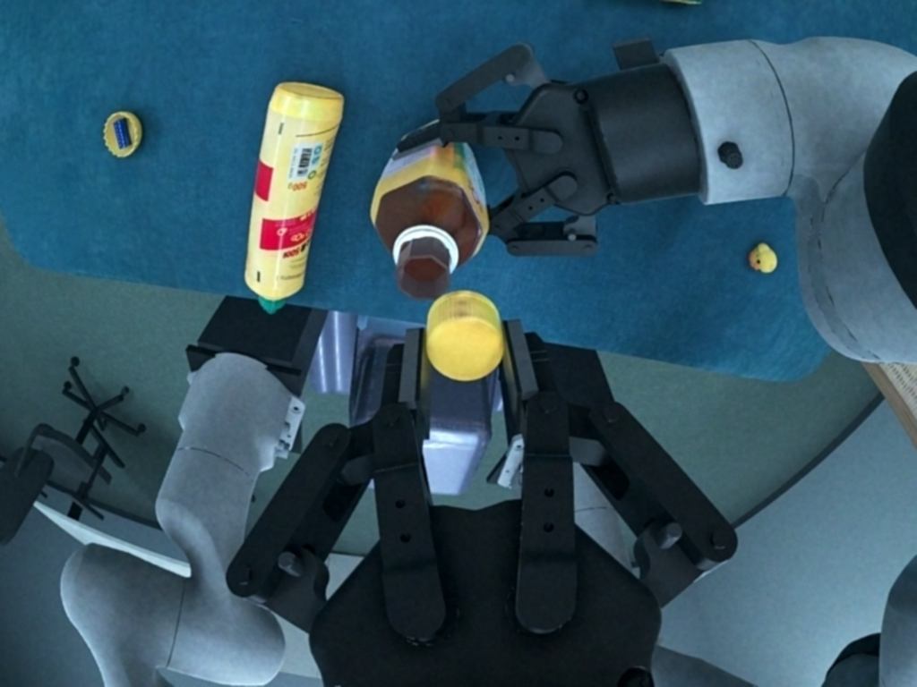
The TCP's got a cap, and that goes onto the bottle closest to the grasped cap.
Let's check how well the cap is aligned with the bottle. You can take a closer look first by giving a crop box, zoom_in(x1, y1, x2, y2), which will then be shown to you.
zoom_in(350, 230, 540, 420)
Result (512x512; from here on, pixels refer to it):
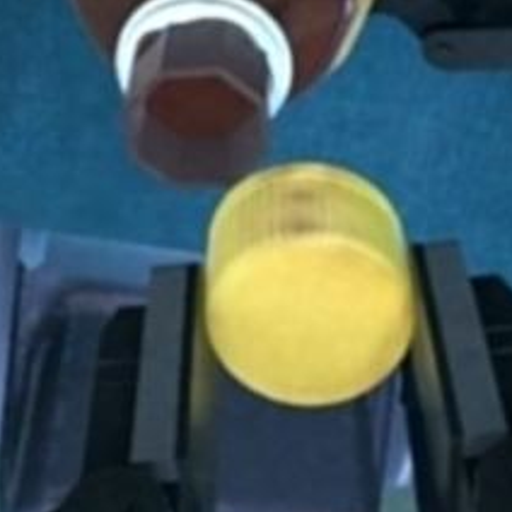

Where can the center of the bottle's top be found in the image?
(197,130)

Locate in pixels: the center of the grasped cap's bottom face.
(303,250)

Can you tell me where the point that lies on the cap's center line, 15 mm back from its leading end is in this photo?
(306,309)

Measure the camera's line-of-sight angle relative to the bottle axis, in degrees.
33°

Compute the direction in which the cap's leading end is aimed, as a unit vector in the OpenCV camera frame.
[-0.02, -0.59, 0.81]

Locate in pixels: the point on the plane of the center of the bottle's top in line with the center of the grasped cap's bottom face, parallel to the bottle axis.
(299,177)

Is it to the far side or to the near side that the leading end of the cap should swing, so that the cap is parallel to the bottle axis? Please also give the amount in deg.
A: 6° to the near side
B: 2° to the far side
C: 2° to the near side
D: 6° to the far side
A

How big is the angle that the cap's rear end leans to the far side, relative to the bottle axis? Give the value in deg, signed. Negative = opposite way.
-6

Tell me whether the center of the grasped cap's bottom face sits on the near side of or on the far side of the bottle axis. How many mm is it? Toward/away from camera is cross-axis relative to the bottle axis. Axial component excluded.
far side, 8.9 mm
